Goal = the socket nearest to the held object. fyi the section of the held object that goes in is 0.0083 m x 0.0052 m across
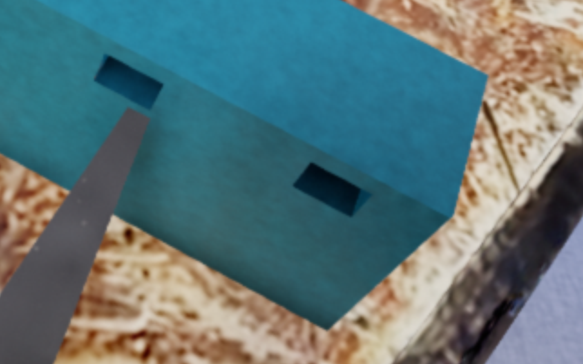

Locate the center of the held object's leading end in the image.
(134, 122)
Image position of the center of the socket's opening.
(127, 82)
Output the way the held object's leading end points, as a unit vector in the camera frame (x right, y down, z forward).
[0.37, -0.61, 0.70]
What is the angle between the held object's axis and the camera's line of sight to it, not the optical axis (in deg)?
47 degrees
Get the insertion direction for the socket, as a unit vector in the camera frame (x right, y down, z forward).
[0.42, -0.66, 0.62]
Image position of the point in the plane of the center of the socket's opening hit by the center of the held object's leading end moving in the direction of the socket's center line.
(150, 93)
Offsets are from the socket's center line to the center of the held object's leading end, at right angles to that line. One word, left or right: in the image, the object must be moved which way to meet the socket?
left
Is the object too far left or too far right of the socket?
right
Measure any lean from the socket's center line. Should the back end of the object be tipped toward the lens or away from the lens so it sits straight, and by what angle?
Away from the lens, 6°
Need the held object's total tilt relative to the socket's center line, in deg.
6 degrees
